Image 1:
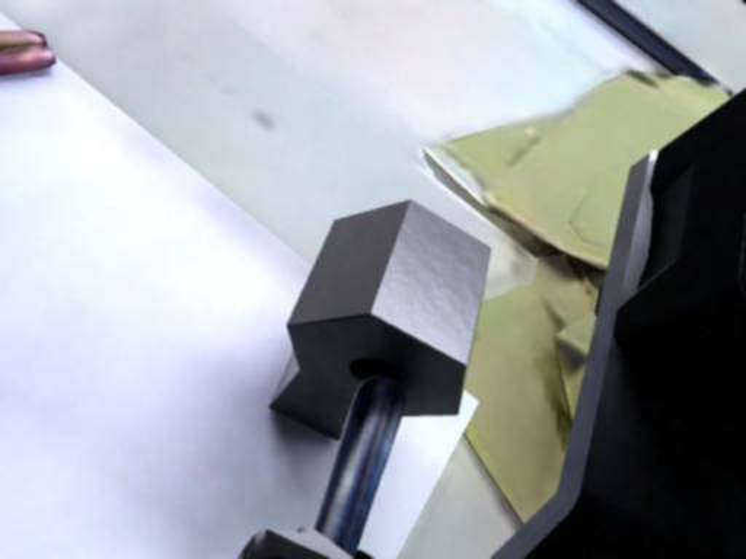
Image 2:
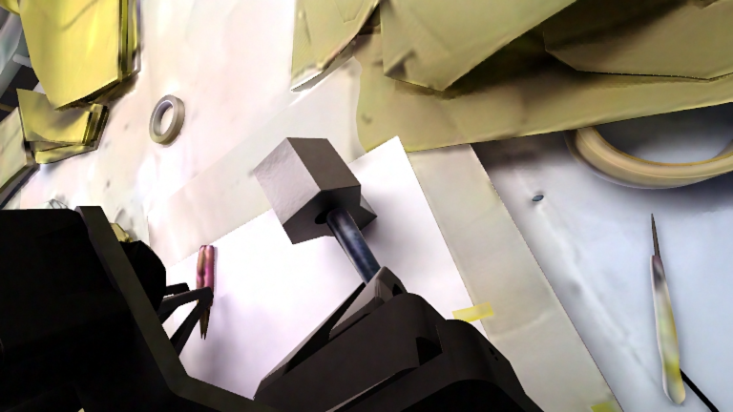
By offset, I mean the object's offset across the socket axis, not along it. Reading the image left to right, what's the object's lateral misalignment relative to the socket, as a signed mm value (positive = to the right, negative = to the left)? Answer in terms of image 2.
+6 mm
